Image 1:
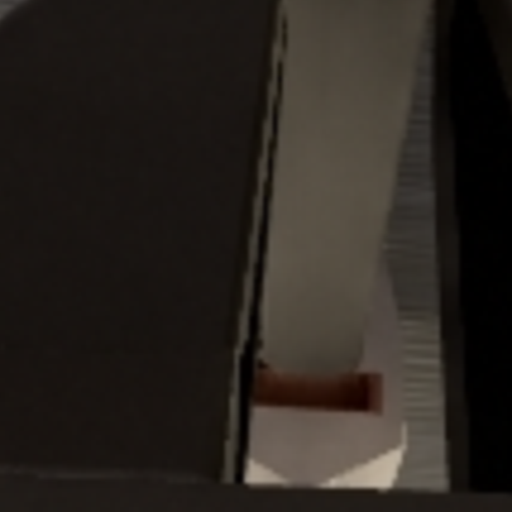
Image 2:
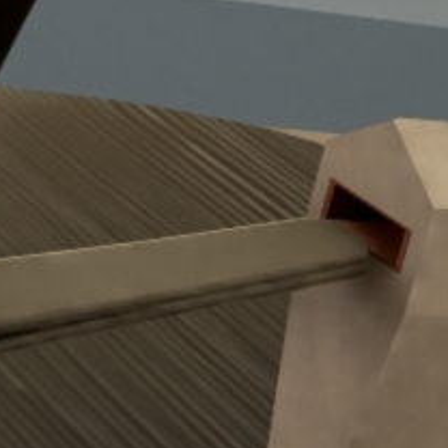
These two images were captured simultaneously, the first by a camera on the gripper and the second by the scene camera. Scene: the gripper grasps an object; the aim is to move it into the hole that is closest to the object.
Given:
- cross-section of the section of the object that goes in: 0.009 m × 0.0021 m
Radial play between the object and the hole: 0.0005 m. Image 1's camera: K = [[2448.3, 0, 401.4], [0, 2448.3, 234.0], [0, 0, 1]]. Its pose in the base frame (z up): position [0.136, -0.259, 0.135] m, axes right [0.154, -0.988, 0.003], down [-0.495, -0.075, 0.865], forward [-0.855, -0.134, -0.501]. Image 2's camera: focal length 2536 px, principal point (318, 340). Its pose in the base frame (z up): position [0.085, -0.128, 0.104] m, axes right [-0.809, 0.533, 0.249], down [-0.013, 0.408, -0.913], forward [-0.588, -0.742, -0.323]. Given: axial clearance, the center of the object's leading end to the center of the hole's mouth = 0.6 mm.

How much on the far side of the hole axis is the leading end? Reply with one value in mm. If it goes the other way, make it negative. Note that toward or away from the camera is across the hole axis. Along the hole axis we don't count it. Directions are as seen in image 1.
1.7

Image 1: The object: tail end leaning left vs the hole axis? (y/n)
yes

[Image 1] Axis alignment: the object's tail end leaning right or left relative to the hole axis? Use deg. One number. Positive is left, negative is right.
5

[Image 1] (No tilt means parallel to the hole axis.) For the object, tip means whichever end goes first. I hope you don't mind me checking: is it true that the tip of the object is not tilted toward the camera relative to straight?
No

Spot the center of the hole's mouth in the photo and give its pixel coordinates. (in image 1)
(307, 388)

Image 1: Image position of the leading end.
(309, 366)

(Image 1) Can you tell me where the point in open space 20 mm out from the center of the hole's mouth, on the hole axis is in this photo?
(340, 265)

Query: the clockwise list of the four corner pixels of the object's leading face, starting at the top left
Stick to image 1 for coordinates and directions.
(260, 354), (358, 358), (358, 378), (259, 373)

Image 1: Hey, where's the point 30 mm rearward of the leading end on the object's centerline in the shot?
(337, 109)

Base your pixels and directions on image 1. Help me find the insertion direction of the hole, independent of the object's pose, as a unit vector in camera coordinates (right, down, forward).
[-0.15, 0.50, 0.85]

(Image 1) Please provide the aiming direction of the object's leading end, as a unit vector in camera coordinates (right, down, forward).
[-0.09, 0.63, 0.77]

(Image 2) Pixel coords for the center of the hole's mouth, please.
(364, 224)

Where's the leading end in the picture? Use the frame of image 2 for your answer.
(352, 243)

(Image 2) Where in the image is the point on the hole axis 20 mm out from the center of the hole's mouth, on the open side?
(150, 214)

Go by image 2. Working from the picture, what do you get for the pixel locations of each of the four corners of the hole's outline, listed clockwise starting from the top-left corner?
(335, 183), (405, 230), (394, 267), (325, 219)

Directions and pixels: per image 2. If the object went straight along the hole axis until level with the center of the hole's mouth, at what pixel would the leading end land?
(358, 244)

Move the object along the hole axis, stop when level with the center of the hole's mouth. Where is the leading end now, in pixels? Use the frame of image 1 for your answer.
(308, 369)
